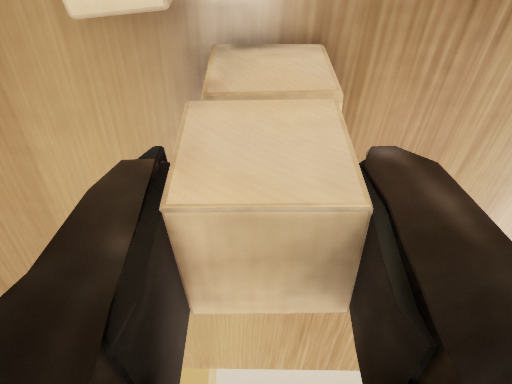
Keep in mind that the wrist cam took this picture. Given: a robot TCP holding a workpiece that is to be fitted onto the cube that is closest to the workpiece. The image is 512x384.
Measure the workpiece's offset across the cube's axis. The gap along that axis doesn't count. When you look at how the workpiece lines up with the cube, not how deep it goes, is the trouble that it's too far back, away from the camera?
No
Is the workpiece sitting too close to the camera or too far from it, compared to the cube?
Too close
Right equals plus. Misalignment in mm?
-2.0 mm
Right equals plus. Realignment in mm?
2.0 mm
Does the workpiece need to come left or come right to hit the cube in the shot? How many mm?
Right, 2.0 mm
